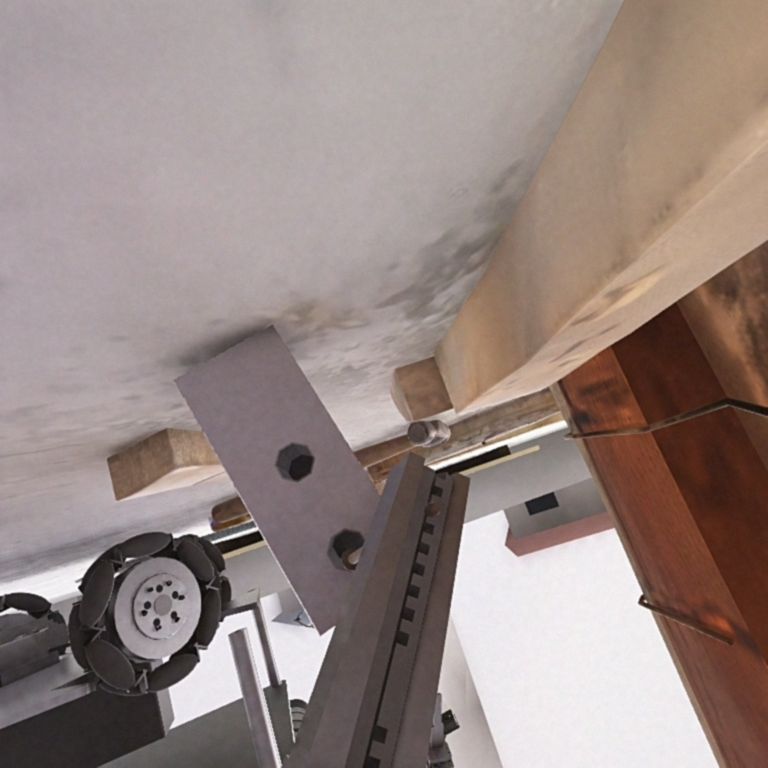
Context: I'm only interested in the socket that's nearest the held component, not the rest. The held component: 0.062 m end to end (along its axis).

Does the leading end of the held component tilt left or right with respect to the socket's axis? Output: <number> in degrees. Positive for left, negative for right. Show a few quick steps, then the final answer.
Leading end at (351, 559)
50 mm back along its center line: (417, 518)
If it were straight, that would be at (351, 584)
The difference has a component of 67.4 px right
At about 4.88 px/mm, that's 67.4 / 4.88 = 13.8 mm
Its back end leans asin(13.8 / 50) = 16° that way, so its leading end points left
=> 16
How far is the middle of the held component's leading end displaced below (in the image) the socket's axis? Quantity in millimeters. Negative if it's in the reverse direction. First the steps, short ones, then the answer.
Leading end at (351, 559), socket at (347, 549)
Gap along the axis ≈ 3.4 mm
Pushed straight in, it lands at (351, 558)
Its miss has a component of 8.8 px toward the bottom of the picture
Scale that way ≈ 3.48 px/mm
Offset = 8.8 / 3.48 = 2.5 mm
=> 2.5
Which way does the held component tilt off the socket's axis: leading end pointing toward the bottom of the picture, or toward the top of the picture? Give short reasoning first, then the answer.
Leading end at (351, 559)
50 mm back along its center line: (417, 518)
If it were straight, that would be at (351, 584)
The difference has a component of 63.9 px toward the top of the picture
At about 5.16 px/mm, that's 63.9 / 5.16 = 12.4 mm
Its back end leans asin(12.4 / 50) = 14° that way, so its leading end points toward the bottom of the picture
=> down
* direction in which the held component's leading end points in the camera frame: [-0.33, 0.47, 0.82]
